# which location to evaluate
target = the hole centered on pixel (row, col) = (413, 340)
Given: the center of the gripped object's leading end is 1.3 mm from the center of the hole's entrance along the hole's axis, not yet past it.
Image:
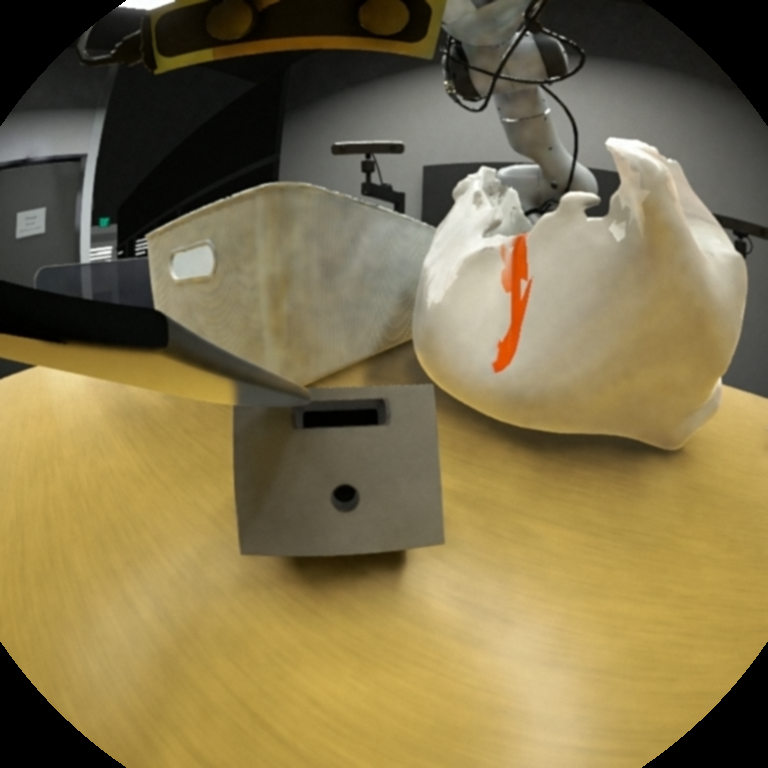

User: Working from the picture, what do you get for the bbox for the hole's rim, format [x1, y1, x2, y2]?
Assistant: [295, 398, 386, 428]

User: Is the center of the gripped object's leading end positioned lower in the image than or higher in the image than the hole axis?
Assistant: higher

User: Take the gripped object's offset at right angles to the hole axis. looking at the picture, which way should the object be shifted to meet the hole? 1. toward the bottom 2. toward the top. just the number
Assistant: 1

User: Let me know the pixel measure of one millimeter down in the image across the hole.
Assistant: 3.7

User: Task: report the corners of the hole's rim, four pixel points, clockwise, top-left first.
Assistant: (295, 401), (385, 398), (386, 424), (295, 428)

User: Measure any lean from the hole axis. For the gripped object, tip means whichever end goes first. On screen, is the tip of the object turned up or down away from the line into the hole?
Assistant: up

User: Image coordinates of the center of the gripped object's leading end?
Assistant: (281, 402)
